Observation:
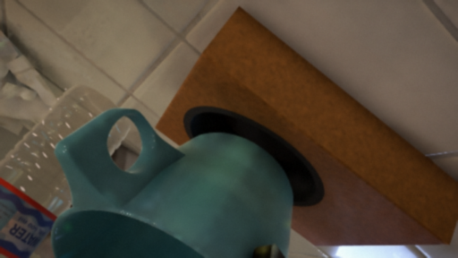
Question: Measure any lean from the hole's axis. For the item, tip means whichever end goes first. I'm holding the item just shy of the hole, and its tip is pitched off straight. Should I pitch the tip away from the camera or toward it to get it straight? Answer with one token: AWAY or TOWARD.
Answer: TOWARD
